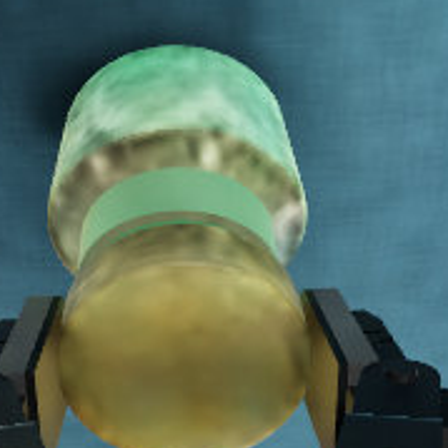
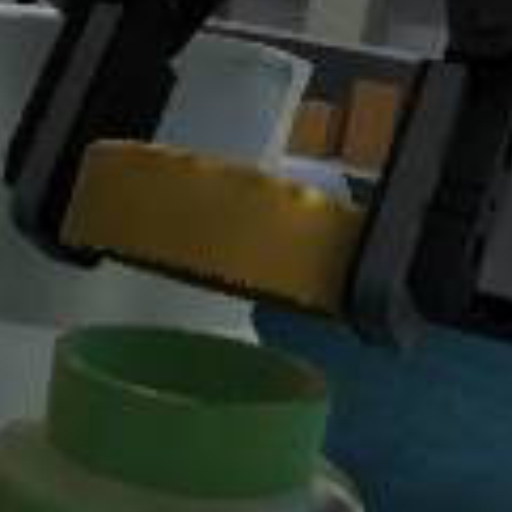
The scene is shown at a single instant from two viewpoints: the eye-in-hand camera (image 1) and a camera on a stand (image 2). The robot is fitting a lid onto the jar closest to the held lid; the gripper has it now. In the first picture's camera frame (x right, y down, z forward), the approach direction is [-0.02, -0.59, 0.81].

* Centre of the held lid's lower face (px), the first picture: x=183, y=327
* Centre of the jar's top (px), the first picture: x=178, y=285
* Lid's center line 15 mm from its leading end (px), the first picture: x=184, y=374
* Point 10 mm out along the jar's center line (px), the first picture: x=179, y=321
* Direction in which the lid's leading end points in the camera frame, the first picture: [-0.02, -0.36, 0.93]
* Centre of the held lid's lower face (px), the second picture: x=212, y=284
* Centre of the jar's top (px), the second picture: x=194, y=362
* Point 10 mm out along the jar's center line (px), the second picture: x=204, y=297
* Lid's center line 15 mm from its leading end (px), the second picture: x=240, y=187
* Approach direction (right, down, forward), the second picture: [-0.18, 0.96, 0.20]
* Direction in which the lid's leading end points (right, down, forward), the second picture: [-0.26, 0.96, -0.05]
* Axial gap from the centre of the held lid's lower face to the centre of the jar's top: 12.1 mm
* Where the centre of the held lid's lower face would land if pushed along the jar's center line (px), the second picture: x=199, y=363
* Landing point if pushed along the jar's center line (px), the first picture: x=181, y=283

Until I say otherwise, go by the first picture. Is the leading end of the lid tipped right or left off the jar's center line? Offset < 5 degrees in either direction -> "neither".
neither

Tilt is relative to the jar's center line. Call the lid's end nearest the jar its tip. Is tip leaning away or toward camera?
away

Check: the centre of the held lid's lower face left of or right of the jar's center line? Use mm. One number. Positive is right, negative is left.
0.6

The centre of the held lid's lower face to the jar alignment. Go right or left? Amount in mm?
Left, 0.6 mm

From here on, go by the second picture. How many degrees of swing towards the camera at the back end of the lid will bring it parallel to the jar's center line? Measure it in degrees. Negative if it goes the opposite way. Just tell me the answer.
14

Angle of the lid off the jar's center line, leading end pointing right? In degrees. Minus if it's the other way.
-6
